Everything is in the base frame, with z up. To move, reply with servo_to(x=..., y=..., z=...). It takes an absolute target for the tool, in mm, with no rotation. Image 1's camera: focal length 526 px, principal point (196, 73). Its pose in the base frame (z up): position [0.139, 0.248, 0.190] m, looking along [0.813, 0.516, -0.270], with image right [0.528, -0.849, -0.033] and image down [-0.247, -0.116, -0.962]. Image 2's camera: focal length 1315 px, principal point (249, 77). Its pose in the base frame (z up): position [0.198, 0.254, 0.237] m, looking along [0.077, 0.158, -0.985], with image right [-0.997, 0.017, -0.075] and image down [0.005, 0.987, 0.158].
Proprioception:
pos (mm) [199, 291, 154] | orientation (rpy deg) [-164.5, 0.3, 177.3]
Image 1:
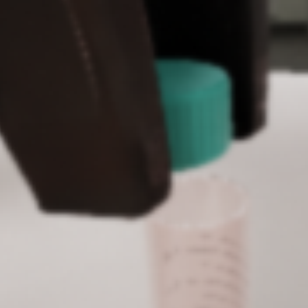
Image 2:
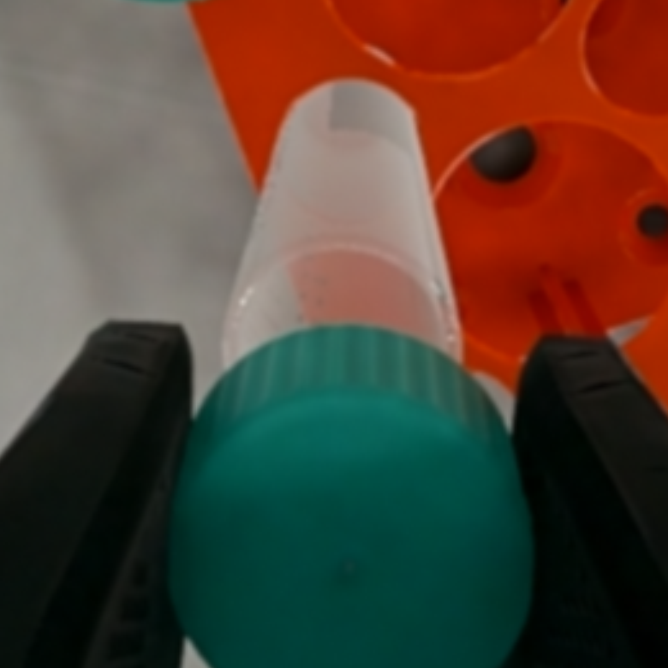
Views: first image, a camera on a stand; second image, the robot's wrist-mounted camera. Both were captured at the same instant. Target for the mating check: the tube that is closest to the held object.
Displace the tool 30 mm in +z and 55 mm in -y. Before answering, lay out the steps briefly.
Now at [199, 291, 154]
Move by [0, -55, 30]
x: 199 + 0 = 199
y: 291 - 55 = 236
z: 154 + 30 = 184
So: servo_to(x=199, y=236, z=184)

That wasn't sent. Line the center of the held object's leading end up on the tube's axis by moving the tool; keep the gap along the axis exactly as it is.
servo_to(x=200, y=285, z=154)
